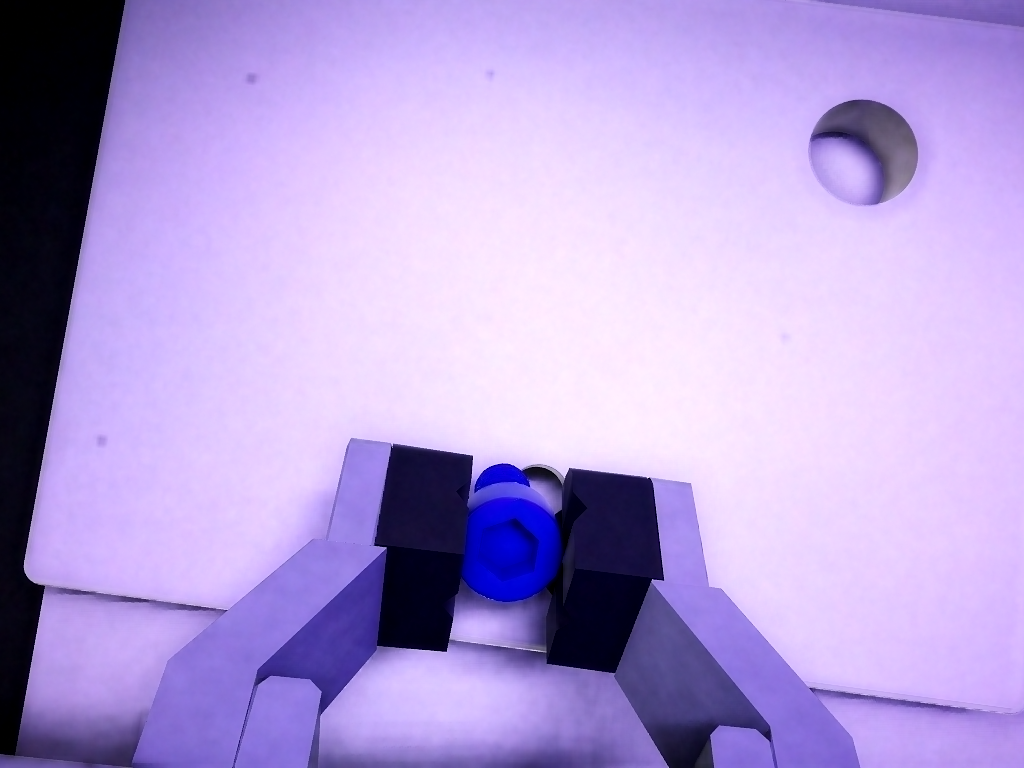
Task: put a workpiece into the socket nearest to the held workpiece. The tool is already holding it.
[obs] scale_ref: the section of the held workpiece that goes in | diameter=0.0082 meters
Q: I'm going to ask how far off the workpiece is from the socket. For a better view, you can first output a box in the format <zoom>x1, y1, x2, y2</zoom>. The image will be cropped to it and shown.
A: <zoom>370, 390, 620, 640</zoom>
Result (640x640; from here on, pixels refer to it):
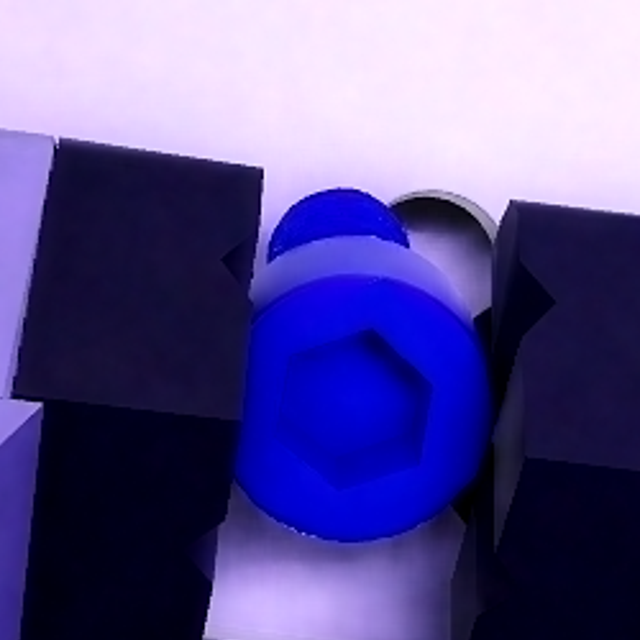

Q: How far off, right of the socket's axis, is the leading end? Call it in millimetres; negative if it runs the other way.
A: -5.4

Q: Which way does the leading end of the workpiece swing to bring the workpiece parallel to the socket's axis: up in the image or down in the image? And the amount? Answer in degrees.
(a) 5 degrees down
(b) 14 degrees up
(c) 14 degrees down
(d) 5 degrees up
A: c

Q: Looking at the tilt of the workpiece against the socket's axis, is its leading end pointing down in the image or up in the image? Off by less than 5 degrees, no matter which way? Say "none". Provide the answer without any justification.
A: Up

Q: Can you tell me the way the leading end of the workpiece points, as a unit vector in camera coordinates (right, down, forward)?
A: [-0.04, -0.13, 0.99]

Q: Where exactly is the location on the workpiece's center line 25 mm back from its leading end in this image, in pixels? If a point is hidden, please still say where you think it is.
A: [356, 385]

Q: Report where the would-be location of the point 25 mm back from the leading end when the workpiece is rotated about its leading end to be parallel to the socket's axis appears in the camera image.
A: [333, 260]

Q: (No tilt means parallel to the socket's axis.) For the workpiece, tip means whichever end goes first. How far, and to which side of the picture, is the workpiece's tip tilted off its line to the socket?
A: 2° to the left

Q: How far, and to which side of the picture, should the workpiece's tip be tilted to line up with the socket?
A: 2° to the right

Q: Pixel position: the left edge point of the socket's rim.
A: [354, 269]

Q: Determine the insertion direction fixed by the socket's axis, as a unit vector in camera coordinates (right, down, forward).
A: [0.00, 0.10, 0.99]

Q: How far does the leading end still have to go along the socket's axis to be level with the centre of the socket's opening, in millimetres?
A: Hard to tell when looking along the axis: about 0 to 10 mm. A look from the side would settle it.

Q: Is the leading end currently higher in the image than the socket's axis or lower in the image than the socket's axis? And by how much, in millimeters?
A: Higher, 0.7 mm

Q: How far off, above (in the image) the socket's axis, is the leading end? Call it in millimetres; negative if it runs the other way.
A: 0.7

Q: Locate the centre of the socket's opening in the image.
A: [432, 269]

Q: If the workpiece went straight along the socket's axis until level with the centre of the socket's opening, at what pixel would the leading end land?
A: [339, 257]

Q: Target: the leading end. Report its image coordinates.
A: [339, 257]
